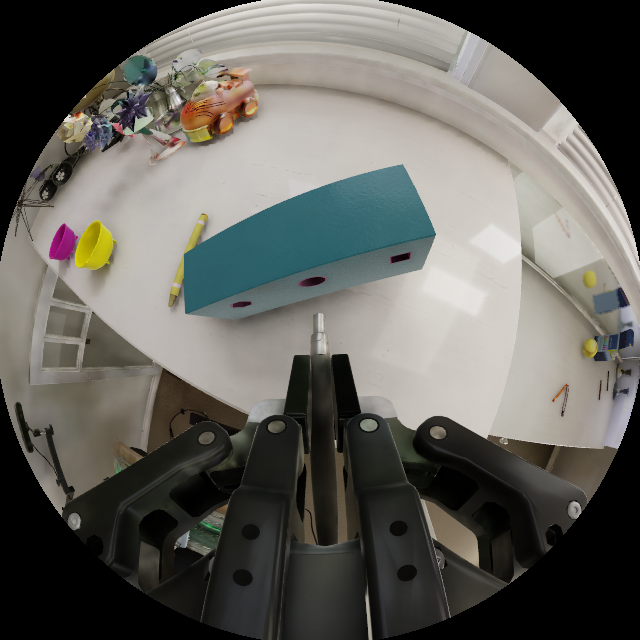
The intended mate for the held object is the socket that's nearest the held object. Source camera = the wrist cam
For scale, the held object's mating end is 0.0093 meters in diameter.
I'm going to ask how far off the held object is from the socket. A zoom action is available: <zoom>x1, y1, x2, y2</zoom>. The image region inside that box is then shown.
<zoom>250, 240, 400, 390</zoom>
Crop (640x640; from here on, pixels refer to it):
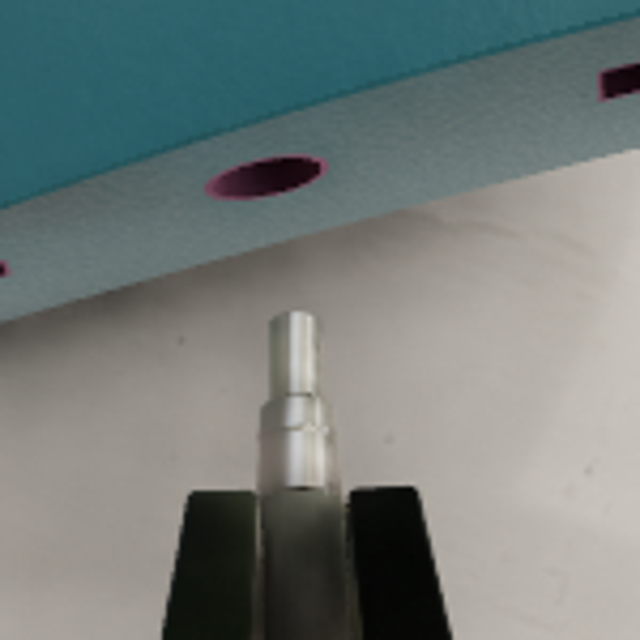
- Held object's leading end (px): (295, 321)
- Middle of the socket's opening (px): (266, 178)
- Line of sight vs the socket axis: 72°
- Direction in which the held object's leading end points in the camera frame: [-0.03, -0.90, 0.43]
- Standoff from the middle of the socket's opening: 17.9 mm
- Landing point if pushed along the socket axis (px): (267, 179)

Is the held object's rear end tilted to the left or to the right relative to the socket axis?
Left

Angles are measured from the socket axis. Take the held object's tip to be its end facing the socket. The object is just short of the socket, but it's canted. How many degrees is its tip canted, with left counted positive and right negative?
-8°

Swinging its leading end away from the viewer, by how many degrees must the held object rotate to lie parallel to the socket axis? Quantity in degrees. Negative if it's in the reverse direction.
-18

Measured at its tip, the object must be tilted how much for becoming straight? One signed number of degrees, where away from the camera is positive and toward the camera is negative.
-18°
